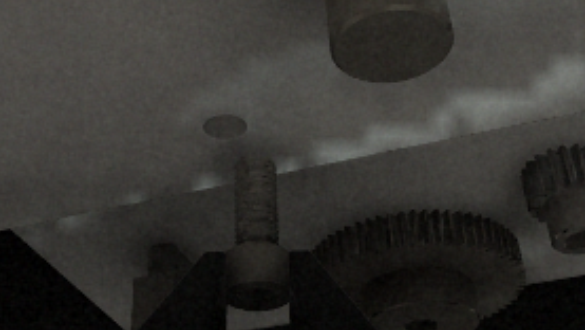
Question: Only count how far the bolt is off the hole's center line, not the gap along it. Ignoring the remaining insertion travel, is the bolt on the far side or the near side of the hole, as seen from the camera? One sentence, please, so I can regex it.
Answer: It is on the near side.
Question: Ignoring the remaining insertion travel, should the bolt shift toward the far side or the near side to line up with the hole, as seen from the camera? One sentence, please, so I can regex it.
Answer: It should shift toward the far side.
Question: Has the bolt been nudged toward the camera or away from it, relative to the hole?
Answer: Toward it
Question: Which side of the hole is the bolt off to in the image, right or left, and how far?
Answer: Right, 6.0 mm
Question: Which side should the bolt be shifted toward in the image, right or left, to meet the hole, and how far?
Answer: Left, 6.0 mm
